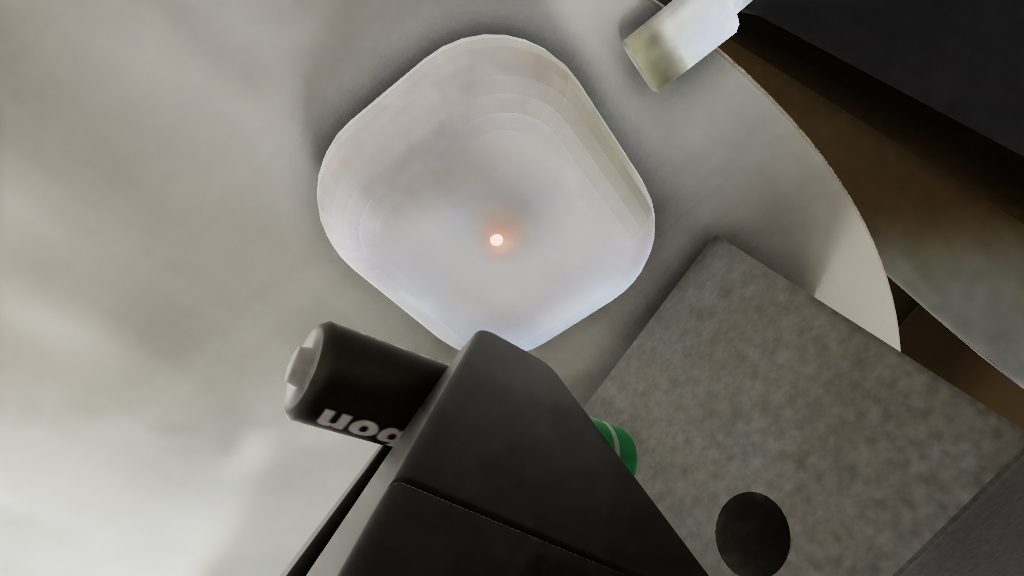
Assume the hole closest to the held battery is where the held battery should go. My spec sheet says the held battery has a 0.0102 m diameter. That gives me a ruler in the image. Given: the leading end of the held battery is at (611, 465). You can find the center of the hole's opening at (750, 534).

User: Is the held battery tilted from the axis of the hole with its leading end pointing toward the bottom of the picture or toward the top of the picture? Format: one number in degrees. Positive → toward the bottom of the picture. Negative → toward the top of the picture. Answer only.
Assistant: -1

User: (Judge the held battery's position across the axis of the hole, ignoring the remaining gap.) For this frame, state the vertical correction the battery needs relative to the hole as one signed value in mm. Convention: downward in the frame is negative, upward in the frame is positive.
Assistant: -3 mm

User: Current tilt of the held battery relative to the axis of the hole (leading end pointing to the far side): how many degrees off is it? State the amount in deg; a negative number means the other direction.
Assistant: 0

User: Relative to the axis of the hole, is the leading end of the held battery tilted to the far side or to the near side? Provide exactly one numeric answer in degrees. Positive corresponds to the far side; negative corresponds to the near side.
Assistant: 0

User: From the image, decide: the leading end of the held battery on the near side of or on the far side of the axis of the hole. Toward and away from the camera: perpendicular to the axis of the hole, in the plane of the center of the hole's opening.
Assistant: Far side

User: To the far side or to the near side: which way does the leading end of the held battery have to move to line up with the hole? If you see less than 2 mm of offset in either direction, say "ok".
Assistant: ok
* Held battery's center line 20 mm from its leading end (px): (492, 427)
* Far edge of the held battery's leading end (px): (586, 458)
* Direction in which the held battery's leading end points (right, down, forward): [0.79, 0.37, 0.49]
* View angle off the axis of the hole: 33°

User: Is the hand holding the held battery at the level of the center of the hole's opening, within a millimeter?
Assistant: No
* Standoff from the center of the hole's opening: 32 mm
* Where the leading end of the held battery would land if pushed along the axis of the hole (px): (750, 511)
